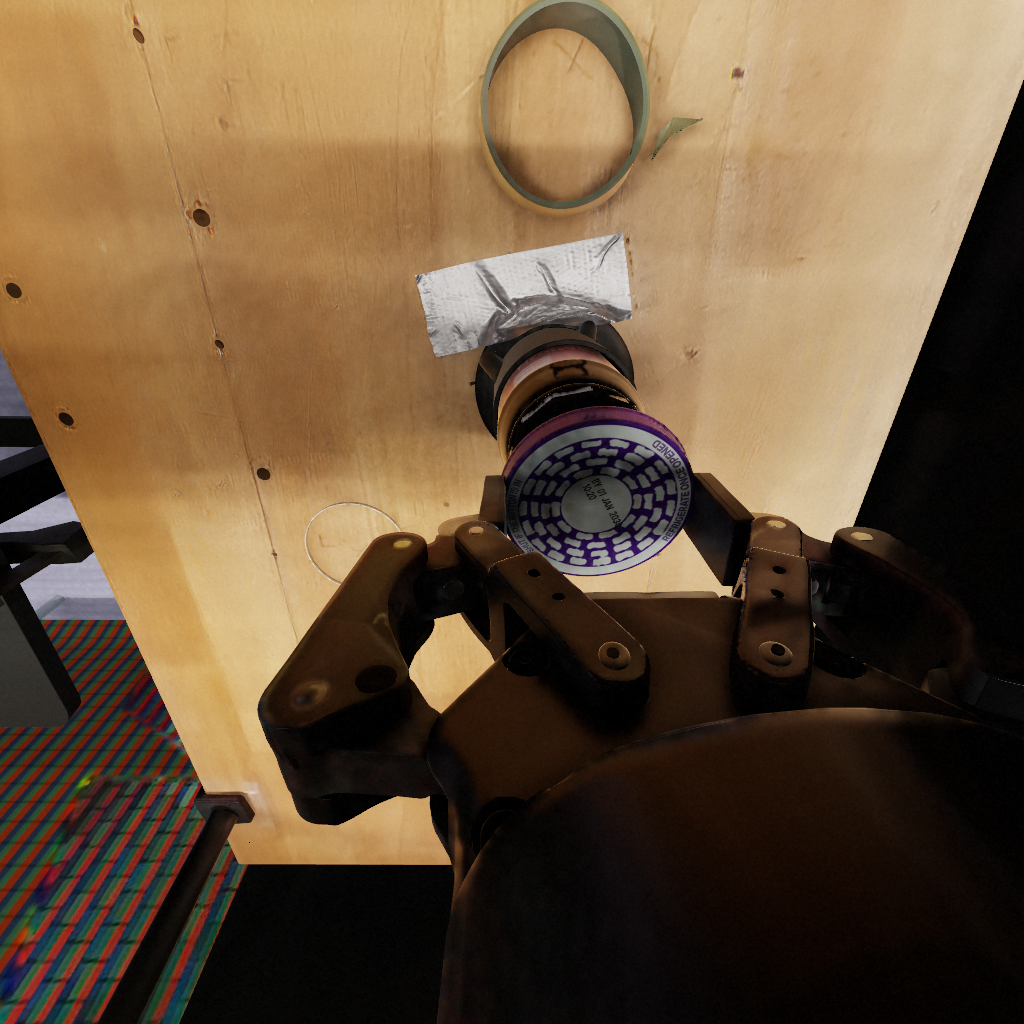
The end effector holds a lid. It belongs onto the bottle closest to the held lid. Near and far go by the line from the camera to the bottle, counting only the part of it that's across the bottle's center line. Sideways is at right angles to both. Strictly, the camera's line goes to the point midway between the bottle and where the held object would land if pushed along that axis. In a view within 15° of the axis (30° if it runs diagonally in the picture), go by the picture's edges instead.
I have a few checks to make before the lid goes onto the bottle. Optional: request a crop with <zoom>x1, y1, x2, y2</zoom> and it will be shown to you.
<zoom>470, 340, 760, 630</zoom>
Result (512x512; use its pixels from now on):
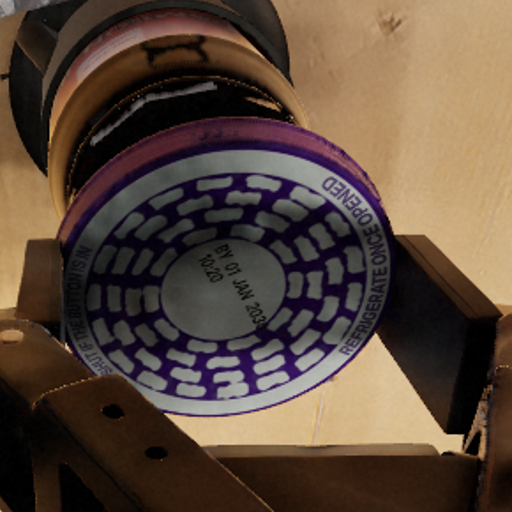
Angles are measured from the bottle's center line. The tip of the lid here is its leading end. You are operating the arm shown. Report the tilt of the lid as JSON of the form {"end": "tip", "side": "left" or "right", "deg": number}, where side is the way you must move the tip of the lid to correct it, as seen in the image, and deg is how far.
{"end": "tip", "side": "left", "deg": 3}
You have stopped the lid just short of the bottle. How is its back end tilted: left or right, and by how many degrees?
Left, 3°
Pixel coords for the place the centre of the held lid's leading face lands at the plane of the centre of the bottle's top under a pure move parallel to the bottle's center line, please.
(196,211)
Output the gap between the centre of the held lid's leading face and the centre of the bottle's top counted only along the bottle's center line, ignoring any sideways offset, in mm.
33 mm
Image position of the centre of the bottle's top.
(197,216)
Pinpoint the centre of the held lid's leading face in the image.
(217,270)
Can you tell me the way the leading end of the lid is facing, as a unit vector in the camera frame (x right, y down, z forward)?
[-0.01, -0.60, 0.80]
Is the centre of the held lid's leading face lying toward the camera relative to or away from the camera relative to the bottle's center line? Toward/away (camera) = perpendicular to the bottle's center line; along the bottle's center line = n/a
Toward
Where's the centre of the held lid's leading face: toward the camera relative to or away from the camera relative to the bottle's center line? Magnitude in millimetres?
Toward, 2 mm
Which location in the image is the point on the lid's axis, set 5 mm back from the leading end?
(221,285)
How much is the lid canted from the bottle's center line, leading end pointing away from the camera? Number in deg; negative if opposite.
-9
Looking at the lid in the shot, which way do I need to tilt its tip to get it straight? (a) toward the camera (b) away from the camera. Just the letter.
b
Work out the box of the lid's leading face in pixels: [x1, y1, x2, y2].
[50, 115, 387, 393]
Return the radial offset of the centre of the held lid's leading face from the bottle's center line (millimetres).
2 mm
